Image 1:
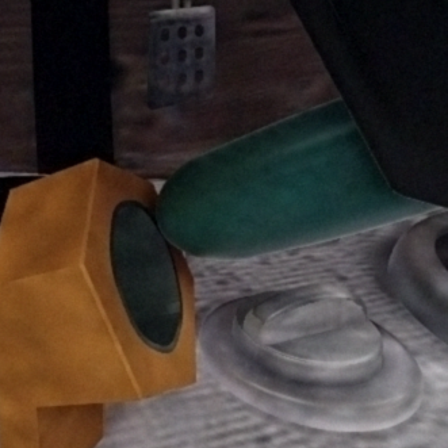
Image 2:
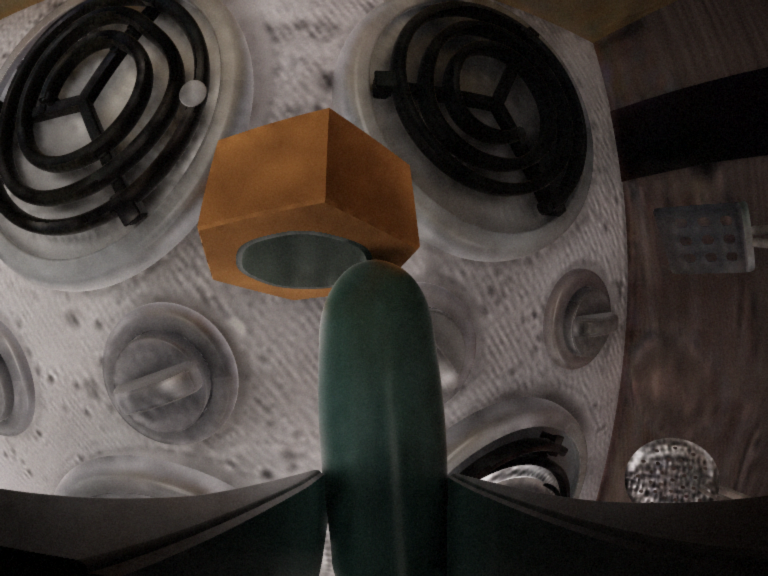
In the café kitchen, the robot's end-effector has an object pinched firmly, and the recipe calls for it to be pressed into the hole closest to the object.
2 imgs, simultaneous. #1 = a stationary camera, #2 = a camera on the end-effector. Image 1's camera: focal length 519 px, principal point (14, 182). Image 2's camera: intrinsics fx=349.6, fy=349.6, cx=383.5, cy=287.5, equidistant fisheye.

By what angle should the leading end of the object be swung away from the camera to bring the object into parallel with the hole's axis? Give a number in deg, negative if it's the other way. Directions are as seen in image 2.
-4
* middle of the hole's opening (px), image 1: (149, 273)
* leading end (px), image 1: (161, 224)
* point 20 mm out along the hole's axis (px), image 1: (251, 251)
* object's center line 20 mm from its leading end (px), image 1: (250, 194)
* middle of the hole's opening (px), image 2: (304, 265)
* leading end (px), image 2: (372, 264)
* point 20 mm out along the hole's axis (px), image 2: (303, 355)
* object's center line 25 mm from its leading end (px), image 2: (379, 378)
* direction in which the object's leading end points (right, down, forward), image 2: [-0.06, -0.91, 0.40]
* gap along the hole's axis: 0.7 mm
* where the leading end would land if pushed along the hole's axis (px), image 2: (372, 261)
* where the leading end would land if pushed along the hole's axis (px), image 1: (158, 225)

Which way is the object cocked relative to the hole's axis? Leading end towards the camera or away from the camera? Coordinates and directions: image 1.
away

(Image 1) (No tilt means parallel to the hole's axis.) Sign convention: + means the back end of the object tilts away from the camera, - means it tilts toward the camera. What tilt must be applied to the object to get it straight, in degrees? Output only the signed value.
+2

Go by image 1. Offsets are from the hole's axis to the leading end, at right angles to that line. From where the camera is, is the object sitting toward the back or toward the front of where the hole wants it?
back

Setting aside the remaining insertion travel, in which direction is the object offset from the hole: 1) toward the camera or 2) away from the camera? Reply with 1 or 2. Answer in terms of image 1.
2
